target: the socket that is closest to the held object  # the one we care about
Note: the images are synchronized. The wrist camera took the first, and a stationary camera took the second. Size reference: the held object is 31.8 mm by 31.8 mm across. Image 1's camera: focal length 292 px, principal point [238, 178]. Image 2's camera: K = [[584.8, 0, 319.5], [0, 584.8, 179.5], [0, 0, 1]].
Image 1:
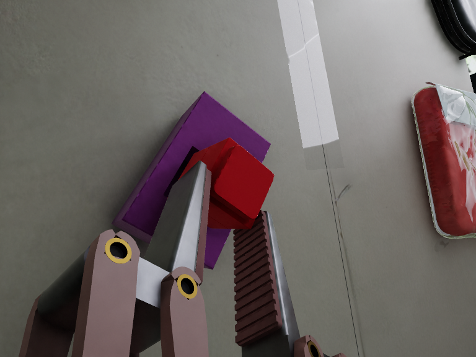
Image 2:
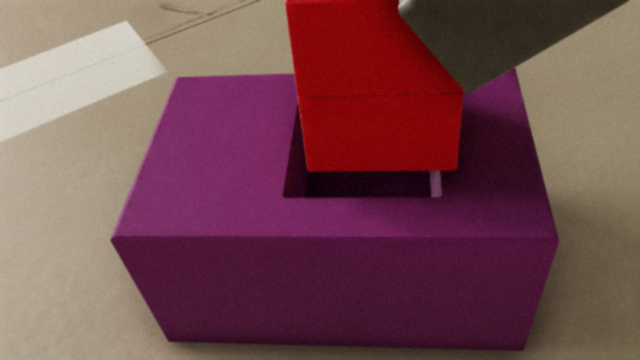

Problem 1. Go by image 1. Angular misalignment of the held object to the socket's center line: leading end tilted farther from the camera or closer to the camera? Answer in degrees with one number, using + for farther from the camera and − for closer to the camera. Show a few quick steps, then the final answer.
If it were straight, the held object would be seen about 24° from end-on
It's seen about 28° from end-on
Its back end leans 28 - 24 = 4° farther from the camera, so its leading end points closer to the camera
So: -4

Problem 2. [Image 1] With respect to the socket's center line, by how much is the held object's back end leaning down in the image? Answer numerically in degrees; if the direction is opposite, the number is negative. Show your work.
Leading end at [202, 190]
30 mm back along its center line: [230, 185]
If it were straight, that would be at [226, 182]
The difference has a component of 4.2 px down in the image
At about 2.03 px/mm, that's 4.2 / 2.03 = 2.1 mm
Its back end leans asin(2.1 / 30) = 4° that way, so its leading end points up in the image
So: 4

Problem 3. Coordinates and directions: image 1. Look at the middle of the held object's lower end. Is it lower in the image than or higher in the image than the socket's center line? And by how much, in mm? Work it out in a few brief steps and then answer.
Leading end at [202, 190], socket at [202, 185]
Gap along the axis ≈ 4.8 mm
Pushed straight in, it lands at [199, 192]
Its miss has a component of 5.0 px down in the image
Scale that way ≈ 1.68 px/mm
Offset = 5.0 / 1.68 = 3.0 mm
So: lower, 3.0 mm

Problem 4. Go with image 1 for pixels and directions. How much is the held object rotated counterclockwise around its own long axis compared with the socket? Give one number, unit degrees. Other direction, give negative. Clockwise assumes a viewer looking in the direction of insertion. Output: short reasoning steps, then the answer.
Across its leading end, its midline runs from [189, 214] to [214, 168]
Matched to the socket, that would run from [189, 214] to [214, 168]
So it's rolled about 0°
So: 0

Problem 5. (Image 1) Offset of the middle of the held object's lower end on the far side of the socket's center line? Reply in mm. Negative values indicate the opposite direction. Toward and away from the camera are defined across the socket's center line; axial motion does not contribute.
-3.5

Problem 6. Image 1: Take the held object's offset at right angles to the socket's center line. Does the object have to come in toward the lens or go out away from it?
out
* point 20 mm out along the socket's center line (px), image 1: [217, 179]
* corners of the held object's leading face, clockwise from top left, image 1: [194, 153], [234, 183], [211, 228], [166, 199]
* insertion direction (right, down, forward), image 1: [-0.49, 0.18, 0.85]
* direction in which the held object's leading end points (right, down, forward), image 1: [-0.56, 0.13, 0.82]
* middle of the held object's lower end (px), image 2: [381, 127]
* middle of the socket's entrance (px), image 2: [363, 142]
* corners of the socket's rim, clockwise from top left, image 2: [298, 98], [433, 95], [442, 197], [282, 197]
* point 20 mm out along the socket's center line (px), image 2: [359, 74]
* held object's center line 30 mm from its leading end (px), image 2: [379, 5]
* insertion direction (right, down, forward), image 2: [0.09, 0.69, 0.72]
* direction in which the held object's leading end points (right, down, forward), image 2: [0.09, 0.75, 0.66]
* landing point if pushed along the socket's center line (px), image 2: [382, 142]
